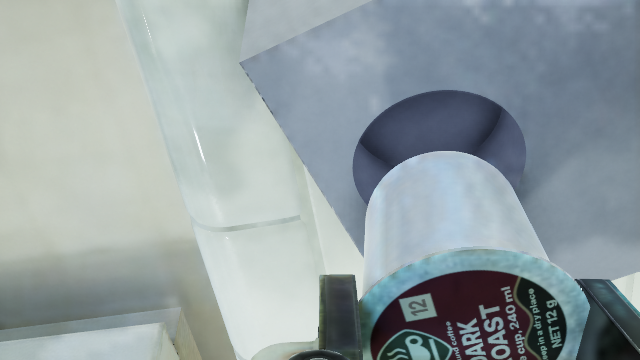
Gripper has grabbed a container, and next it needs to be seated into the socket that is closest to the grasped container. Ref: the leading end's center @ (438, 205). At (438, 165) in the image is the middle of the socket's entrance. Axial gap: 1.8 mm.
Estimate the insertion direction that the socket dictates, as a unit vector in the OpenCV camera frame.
[-0.01, -0.60, 0.80]

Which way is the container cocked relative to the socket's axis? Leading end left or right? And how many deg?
0 degrees

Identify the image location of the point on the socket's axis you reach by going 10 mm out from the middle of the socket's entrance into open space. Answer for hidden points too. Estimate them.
(444, 189)

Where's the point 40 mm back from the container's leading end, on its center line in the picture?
(462, 320)

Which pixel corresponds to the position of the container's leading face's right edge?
(508, 190)

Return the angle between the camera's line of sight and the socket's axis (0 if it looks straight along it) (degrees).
37 degrees

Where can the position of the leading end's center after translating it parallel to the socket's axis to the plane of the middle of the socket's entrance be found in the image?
(437, 201)

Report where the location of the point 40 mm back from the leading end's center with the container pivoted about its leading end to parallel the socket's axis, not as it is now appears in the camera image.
(463, 322)

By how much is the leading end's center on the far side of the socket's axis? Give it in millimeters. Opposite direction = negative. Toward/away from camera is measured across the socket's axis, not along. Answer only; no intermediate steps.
11.1

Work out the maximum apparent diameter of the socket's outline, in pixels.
175 px

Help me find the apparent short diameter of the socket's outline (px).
139 px

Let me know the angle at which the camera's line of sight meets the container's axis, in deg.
39 degrees

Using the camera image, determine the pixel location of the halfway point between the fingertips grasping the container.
(458, 313)
